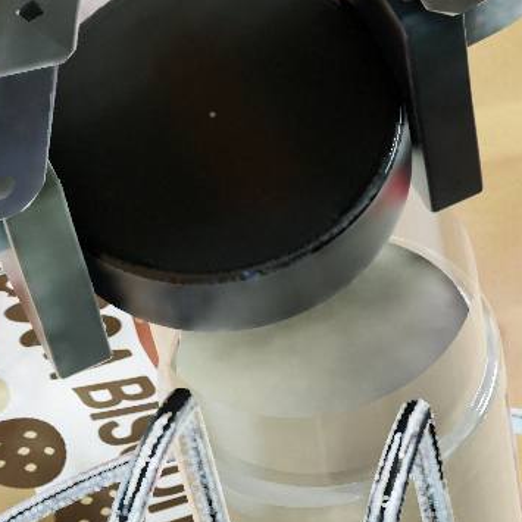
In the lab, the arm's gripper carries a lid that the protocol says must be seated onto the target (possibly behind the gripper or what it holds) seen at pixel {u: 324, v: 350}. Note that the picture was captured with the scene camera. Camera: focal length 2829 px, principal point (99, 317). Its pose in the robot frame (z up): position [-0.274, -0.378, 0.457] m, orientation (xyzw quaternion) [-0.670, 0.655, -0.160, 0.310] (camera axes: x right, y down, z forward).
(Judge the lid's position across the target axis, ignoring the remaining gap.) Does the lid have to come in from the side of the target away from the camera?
Yes
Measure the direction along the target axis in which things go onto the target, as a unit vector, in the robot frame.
[0.00, 0.00, -1.00]
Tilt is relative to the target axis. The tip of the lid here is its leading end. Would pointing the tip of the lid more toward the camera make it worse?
No
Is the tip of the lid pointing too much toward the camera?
No
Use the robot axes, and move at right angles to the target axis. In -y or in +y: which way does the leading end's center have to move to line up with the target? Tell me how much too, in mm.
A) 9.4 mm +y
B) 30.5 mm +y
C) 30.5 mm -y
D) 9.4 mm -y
D
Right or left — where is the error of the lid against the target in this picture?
Left
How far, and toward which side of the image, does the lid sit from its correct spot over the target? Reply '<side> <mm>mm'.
left 6.9mm
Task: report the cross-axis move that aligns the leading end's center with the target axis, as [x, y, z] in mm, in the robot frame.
[-10.5, -9.4, 0.0]
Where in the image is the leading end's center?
(226, 171)
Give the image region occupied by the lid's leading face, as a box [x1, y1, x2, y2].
[45, 19, 412, 333]
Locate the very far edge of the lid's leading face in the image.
(194, 24)
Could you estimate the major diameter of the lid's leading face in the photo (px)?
372
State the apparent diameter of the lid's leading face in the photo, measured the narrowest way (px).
309
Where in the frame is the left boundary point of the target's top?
(176, 383)
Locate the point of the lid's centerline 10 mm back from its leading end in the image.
(215, 126)
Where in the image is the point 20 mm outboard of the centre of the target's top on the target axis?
(302, 246)
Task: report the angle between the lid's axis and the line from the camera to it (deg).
33.3
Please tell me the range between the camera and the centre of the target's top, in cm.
35.2 cm
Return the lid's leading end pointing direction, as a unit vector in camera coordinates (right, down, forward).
[0.17, 0.49, 0.86]
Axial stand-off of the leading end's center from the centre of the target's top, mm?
22.4 mm
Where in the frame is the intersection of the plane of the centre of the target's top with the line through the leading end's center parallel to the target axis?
(254, 288)
